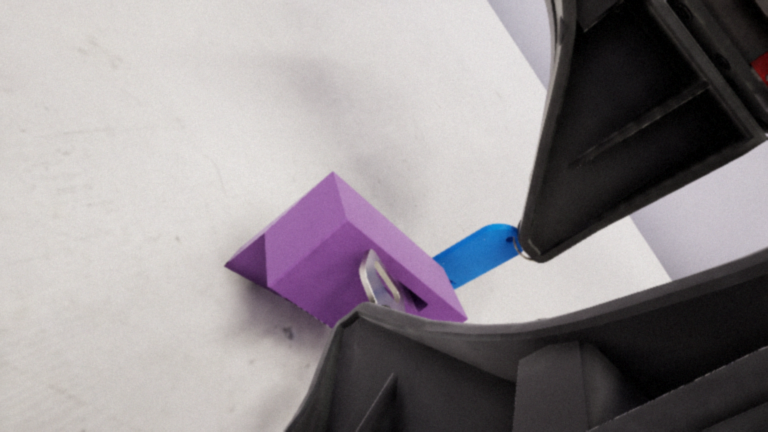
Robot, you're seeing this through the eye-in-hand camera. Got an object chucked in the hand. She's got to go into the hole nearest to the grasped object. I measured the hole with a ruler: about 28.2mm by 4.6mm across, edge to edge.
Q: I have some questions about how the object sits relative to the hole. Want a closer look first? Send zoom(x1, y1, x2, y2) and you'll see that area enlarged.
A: zoom(290, 160, 470, 340)
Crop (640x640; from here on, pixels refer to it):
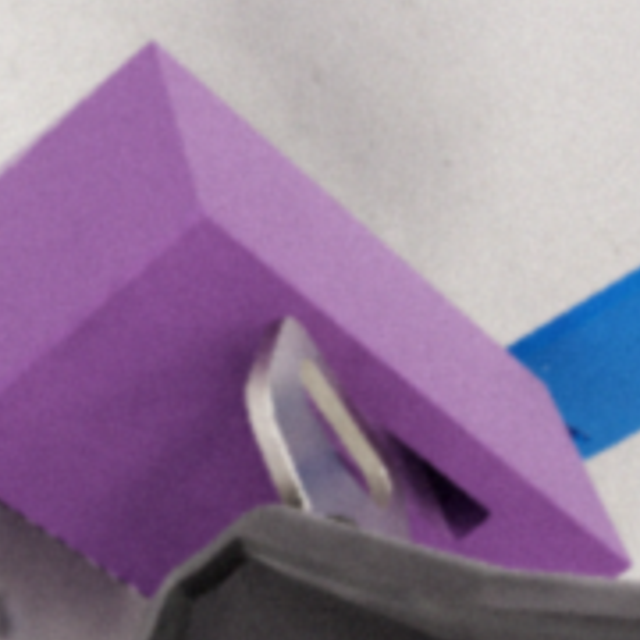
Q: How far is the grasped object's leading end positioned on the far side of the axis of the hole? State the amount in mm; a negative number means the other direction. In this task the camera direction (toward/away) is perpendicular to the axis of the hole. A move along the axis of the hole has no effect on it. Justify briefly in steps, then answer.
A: Leading end at (338, 395), hole at (378, 453)
Gap along the axis ≈ 1.3 mm
Pushed straight in, it lands at (335, 386)
Its miss has a component of 78.3 px closer to the camera
Scale that way ≈ 8.71 px/mm
Offset = 78.3 / 8.71 = 9.0 mm
Answer: -9.0
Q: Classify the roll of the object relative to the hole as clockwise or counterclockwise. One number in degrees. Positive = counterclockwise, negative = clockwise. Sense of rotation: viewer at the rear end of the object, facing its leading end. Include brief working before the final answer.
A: Across its leading end, its midline runs from (328, 399) to (348, 391)
Matched to the hole, that would run from (329, 400) to (346, 389)
So it's rolled about 12° clockwise
Answer: -12
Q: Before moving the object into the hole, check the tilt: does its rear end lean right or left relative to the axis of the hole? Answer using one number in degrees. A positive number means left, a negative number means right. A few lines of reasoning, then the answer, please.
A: Leading end at (338, 395)
10 mm back along its center line: (335, 475)
If it were straight, that would be at (364, 472)
The difference has a component of 28.3 px left
At about 12.46 px/mm, that's 28.3 / 12.46 = 2.3 mm
Its rear end leans asin(2.3 / 10) = 13° that way, so its leading end points right
Answer: 13
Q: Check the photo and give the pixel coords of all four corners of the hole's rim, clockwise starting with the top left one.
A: (254, 388), (294, 354), (493, 514), (455, 543)
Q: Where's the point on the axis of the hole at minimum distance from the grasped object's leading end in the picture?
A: (382, 463)
